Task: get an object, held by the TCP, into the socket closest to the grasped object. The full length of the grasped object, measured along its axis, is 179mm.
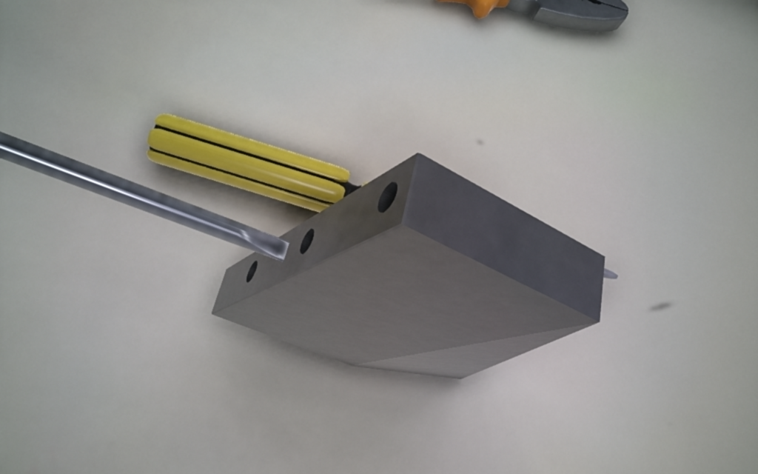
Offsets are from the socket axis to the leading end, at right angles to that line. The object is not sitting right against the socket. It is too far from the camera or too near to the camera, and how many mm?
Too near to the camera, by 4 mm.
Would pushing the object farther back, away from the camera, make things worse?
No
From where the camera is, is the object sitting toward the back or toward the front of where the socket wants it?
front
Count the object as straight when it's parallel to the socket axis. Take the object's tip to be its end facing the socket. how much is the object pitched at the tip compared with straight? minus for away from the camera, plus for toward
+6.1°
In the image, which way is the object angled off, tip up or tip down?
Tip up
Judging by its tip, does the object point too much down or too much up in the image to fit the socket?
up
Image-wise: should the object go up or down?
Up
